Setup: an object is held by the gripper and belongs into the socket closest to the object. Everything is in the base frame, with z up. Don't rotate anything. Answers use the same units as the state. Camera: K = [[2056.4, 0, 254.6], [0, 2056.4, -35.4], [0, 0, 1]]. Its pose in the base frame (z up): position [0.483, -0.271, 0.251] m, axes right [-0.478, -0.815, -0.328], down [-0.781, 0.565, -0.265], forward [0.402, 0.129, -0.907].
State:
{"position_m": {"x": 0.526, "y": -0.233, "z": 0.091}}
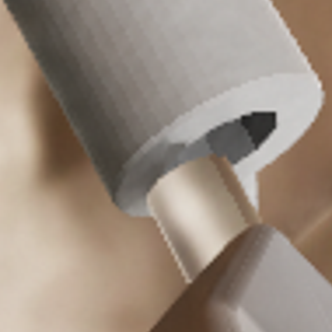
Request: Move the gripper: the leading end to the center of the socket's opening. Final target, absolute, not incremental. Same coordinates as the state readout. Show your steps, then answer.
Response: Now at {"x": 0.526, "y": -0.233, "z": 0.091}
Move by {"x": 0.003, "y": -0.003, "z": -0.006}
x: 0.526 + 0.003 = 0.529
y: -0.233 - 0.003 = -0.236
z: 0.091 - 0.006 = 0.085
So: {"x": 0.529, "y": -0.236, "z": 0.085}
